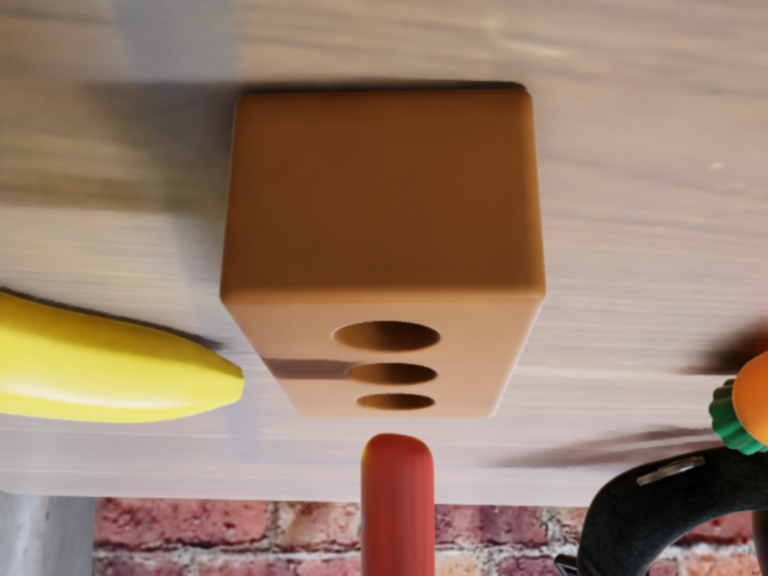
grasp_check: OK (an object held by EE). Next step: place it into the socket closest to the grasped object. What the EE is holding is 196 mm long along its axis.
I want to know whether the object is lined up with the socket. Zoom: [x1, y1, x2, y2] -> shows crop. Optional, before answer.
[230, 276, 530, 576]
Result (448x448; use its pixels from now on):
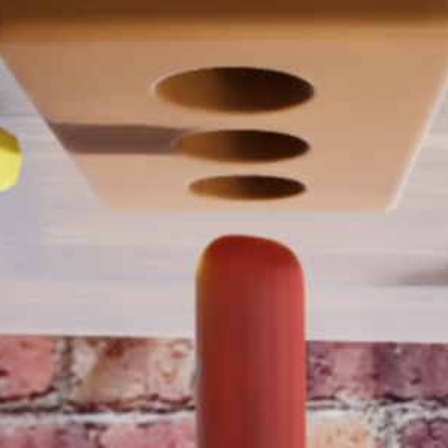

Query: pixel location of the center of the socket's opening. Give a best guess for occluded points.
(240, 147)

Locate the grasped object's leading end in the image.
(249, 239)

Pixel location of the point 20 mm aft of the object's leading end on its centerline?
(238, 386)

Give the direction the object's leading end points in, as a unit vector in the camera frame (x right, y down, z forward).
[0.08, -0.89, 0.44]

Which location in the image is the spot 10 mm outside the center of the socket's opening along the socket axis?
(240, 214)

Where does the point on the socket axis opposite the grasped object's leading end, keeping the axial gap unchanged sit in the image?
(240, 243)

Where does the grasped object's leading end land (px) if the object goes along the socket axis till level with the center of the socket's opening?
(249, 141)

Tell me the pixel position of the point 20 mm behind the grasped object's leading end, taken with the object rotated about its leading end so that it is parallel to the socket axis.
(249, 388)

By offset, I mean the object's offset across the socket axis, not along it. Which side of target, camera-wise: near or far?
Near.

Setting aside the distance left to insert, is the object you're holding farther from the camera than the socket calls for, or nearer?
Nearer

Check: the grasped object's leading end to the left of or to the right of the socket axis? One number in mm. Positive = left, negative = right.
-1.3

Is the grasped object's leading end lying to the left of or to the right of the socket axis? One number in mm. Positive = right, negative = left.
1.3

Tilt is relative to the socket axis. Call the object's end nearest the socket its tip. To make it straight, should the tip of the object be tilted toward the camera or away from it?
The tip should be tilted 5° toward the camera.

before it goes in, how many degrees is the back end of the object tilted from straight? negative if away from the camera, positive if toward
+5°

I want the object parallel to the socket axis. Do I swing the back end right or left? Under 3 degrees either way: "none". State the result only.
right

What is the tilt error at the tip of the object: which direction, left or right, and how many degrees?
Right, 4°
